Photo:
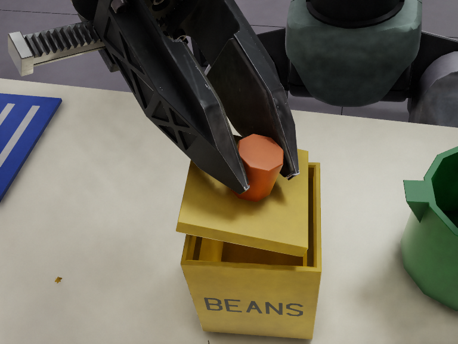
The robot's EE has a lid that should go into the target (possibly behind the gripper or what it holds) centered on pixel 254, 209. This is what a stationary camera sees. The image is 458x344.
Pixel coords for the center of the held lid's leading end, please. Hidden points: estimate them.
(244, 195)

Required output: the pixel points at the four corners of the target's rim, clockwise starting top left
(204, 162), (315, 165), (315, 267), (186, 259)

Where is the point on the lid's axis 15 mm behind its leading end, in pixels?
(253, 171)

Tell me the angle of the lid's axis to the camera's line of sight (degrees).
38

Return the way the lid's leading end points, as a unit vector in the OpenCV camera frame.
[-0.20, 0.61, 0.76]

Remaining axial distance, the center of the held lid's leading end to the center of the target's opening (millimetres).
10 mm

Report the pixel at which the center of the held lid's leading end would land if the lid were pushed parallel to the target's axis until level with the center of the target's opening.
(245, 210)

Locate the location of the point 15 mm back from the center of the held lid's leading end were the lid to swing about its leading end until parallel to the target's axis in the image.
(241, 170)

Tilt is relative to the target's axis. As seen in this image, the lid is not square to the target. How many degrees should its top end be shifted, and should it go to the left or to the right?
16 degrees, to the left

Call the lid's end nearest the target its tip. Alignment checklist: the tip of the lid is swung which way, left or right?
left

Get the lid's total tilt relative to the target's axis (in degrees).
16
